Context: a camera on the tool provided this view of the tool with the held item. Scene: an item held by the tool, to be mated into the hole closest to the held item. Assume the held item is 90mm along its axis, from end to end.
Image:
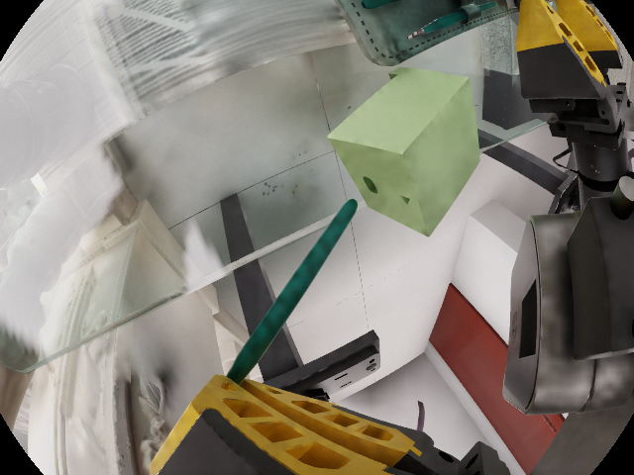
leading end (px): (354, 200)
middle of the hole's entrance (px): (370, 185)
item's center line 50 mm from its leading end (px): (268, 329)
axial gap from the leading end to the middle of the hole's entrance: 0.007 m
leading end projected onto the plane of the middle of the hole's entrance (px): (368, 185)

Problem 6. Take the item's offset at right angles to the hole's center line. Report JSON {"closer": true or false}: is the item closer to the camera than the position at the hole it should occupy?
{"closer": false}

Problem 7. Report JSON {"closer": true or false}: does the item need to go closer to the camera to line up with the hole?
{"closer": true}

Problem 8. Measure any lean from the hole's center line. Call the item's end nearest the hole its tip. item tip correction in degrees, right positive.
8.4

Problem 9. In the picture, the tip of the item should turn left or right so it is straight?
right
